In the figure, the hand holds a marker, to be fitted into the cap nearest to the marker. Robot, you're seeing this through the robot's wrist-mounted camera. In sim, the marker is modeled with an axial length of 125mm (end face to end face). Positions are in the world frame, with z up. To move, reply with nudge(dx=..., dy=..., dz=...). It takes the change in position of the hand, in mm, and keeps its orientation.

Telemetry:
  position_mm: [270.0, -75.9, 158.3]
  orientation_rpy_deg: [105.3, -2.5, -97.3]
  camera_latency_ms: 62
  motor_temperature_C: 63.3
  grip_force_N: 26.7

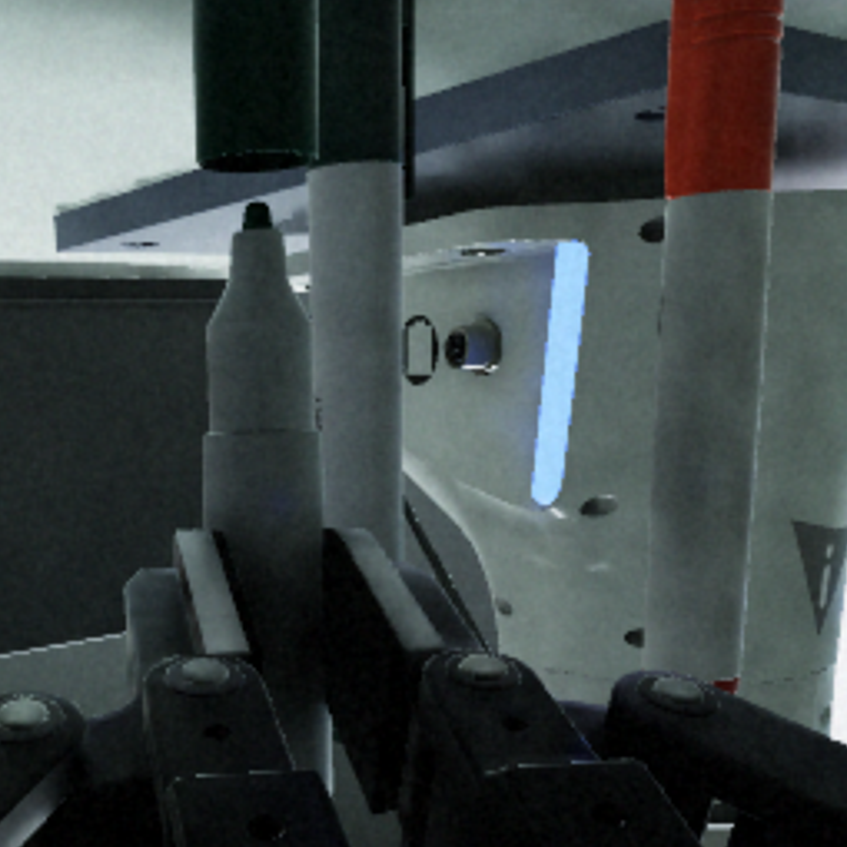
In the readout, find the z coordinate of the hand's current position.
158.3

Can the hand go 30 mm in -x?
nudge(dx=-30.0, dy=0.0, dz=0.0)
